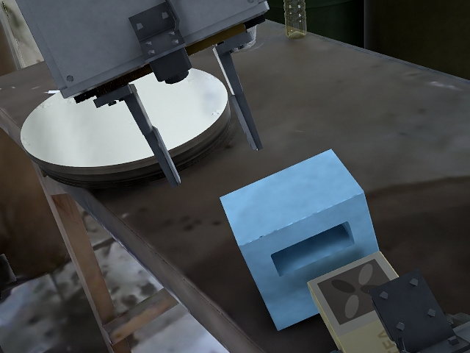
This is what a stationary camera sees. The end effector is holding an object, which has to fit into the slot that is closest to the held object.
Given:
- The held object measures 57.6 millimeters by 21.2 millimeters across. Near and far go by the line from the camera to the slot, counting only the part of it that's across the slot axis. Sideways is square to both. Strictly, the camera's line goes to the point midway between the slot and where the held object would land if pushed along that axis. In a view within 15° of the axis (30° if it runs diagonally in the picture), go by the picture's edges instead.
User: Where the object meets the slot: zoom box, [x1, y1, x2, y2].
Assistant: [230, 123, 460, 353]
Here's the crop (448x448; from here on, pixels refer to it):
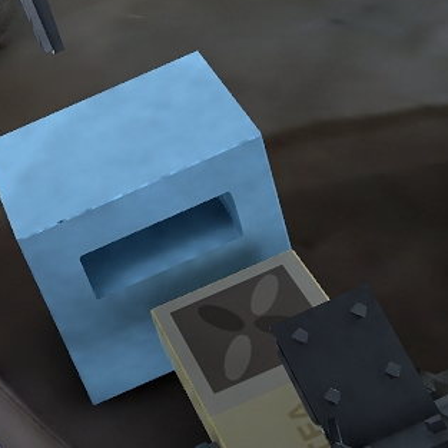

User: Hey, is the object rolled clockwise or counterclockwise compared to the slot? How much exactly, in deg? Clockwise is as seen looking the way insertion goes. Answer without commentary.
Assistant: clockwise, 2 deg

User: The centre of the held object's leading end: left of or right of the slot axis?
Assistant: right

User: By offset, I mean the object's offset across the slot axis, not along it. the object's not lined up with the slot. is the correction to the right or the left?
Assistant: to the left

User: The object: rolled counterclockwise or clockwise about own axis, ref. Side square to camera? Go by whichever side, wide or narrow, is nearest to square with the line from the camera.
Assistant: clockwise

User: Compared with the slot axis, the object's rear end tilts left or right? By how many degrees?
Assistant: right, 1 deg

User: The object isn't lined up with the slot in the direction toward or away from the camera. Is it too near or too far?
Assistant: Too far

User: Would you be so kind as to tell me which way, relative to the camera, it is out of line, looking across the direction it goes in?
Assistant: Away from the camera
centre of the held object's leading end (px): [226, 297]
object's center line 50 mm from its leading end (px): [287, 395]
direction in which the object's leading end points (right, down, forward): [-0.25, -0.52, 0.82]
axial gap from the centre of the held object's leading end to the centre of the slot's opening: 13.0 mm
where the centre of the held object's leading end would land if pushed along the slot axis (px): [212, 274]
